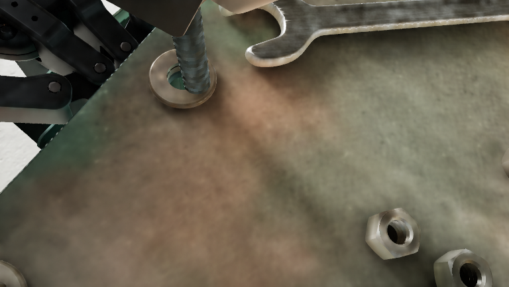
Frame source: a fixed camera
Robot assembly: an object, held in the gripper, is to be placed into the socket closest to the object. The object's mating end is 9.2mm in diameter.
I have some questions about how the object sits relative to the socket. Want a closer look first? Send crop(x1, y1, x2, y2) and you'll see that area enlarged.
crop(120, 0, 270, 150)
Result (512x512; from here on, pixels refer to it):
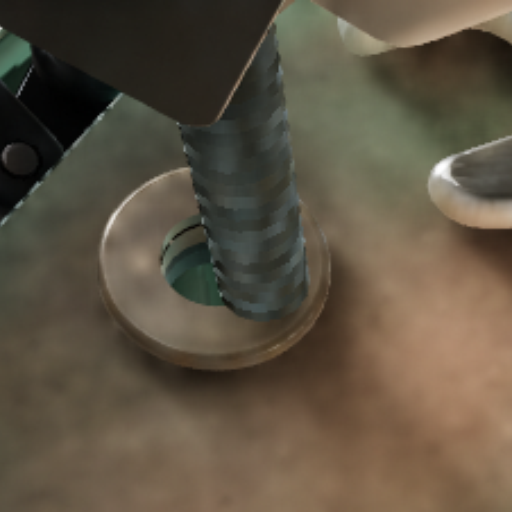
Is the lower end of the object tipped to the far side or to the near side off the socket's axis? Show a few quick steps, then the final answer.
Lower end at (265, 287)
20 mm back along its center line: (239, 153)
If it were straight, that would be at (272, 171)
The difference has a component of 17.6 px to the far side
At about 9.75 px/mm, that's 17.6 / 9.75 = 1.8 mm
Its back end leans asin(1.8 / 20) = 5° that way, so its lower end points to the near side
Final answer: Near side
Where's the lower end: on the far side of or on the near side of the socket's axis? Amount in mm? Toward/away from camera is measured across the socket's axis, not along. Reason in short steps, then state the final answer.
Lower end at (265, 287), socket at (215, 259)
Gap along the axis ≈ 2.9 mm
Pushed straight in, it lands at (264, 302)
Its miss has a component of 40.0 px to the near side
Scale that way ≈ 8.51 px/mm
Offset = 40.0 / 8.51 = 4.7 mm
Final answer: Near side, 4.7 mm
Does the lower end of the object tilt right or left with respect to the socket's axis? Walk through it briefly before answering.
Lower end at (265, 287)
20 mm back along its center line: (239, 153)
If it were straight, that would be at (272, 171)
The difference has a component of 33.3 px left
At about 11.73 px/mm, that's 33.3 / 11.73 = 2.8 mm
Its back end leans asin(2.8 / 20) = 8° that way, so its lower end points right
Final answer: Right
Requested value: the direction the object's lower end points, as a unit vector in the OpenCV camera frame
[-0.03, 0.44, 0.90]
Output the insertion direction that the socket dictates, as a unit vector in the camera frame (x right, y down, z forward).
[-0.17, 0.36, 0.92]
